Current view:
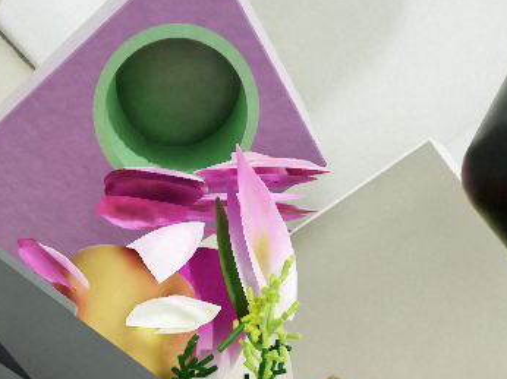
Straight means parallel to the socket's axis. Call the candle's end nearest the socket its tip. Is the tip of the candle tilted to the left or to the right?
The tip is tilted to the right.

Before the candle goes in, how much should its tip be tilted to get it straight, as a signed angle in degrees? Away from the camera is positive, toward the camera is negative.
+11°

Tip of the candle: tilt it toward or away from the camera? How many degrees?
Away, 11°

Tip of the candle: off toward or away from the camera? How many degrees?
Toward, 11°

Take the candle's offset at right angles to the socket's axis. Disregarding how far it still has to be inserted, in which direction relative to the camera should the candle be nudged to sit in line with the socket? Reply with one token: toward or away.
toward

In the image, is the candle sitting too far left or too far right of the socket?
Left
